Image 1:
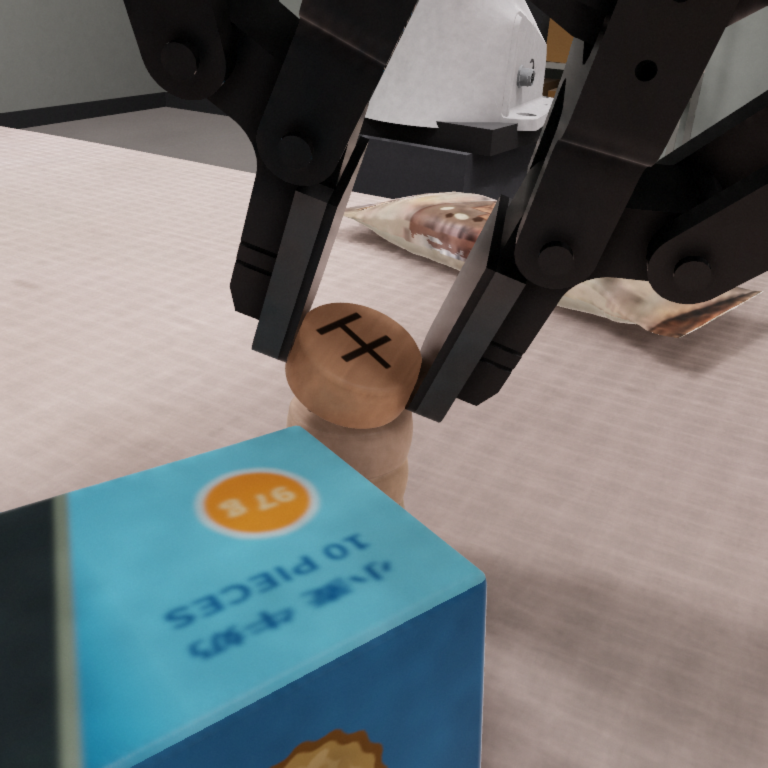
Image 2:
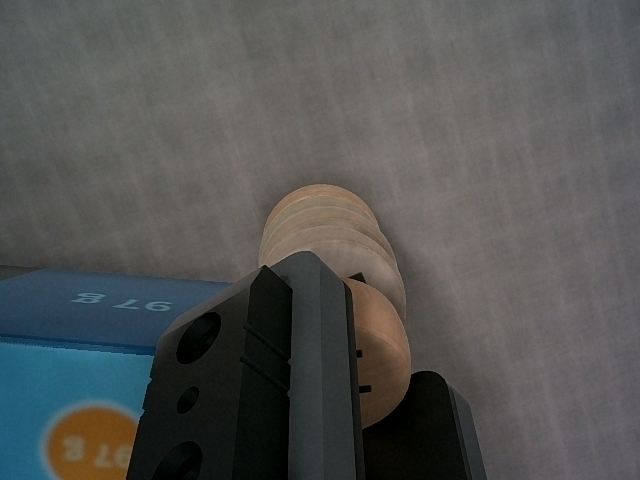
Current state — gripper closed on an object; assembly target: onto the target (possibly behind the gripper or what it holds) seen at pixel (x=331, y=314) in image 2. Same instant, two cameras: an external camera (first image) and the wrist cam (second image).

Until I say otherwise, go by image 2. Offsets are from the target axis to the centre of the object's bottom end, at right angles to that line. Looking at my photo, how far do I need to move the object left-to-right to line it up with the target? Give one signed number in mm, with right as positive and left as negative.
+2.3 mm
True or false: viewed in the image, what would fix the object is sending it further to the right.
True
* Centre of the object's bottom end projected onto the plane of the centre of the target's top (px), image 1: [344, 409]
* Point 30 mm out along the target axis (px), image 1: [357, 258]
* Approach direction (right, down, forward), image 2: [-0.06, -0.27, 0.96]
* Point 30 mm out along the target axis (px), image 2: [351, 412]
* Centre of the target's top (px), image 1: [350, 404]
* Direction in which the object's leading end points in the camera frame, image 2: [-0.07, -0.62, 0.78]
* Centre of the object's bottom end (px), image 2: [319, 332]
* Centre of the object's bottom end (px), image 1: [345, 383]
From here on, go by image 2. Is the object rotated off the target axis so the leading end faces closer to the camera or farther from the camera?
Closer
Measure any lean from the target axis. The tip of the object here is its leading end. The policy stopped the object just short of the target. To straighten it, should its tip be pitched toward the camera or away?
Its tip should be pitched away from the camera.
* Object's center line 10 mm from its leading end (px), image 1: [361, 345]
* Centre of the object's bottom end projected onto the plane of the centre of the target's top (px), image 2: [317, 318]
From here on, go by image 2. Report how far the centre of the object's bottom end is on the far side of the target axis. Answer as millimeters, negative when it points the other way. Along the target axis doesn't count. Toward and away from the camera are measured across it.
0.3
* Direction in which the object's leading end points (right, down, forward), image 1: [-0.33, 0.69, 0.65]
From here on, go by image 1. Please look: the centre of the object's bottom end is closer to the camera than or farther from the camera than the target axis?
Closer
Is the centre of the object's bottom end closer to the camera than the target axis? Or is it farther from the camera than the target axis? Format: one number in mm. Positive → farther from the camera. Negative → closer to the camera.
-2.0
